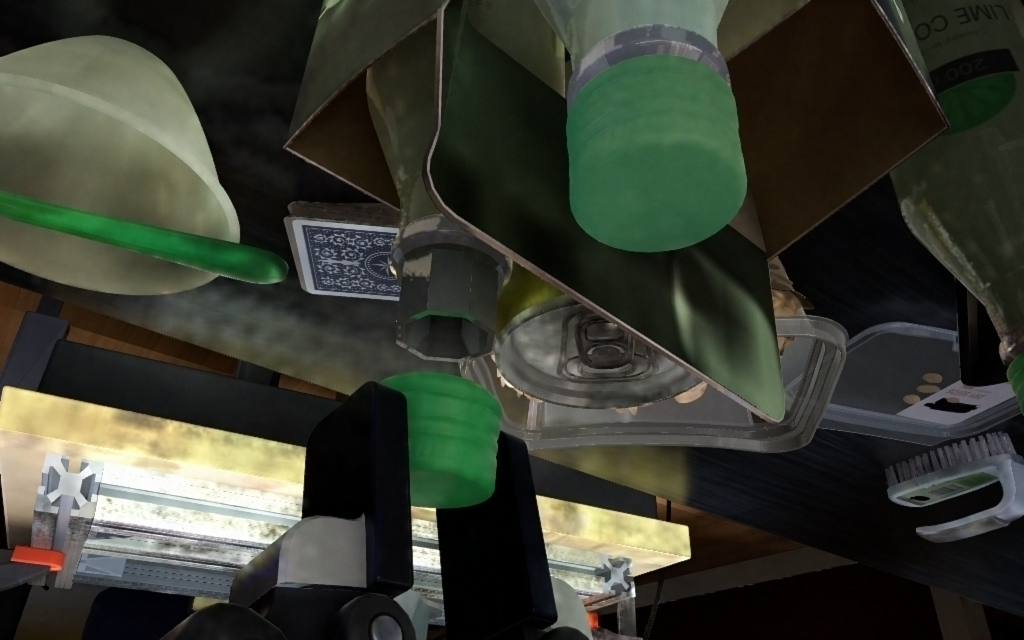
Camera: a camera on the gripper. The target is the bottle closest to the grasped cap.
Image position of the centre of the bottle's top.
(444, 337)
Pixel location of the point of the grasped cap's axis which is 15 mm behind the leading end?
(426, 473)
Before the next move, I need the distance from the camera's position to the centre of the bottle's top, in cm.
15.0 cm
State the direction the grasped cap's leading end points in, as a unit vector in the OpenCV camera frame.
[0.07, -0.87, 0.50]
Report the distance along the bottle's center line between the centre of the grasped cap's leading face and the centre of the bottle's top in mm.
12.1 mm
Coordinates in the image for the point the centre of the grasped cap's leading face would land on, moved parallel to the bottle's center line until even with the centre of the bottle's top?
(440, 343)
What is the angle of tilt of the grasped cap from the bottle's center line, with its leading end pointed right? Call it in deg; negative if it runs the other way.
+2
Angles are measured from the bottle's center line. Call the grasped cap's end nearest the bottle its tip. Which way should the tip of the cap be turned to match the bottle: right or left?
Left
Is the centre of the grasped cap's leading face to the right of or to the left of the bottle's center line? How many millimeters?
Left, 0.8 mm
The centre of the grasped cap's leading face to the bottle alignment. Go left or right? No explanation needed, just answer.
Right
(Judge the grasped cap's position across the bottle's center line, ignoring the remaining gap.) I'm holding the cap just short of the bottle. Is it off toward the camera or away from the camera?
It's off away from the camera.
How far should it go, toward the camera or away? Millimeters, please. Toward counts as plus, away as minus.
+2.3 mm
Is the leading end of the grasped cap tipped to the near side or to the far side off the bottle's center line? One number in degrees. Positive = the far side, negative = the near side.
-2
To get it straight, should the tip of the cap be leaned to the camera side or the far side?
Lean it 2° to the far side.
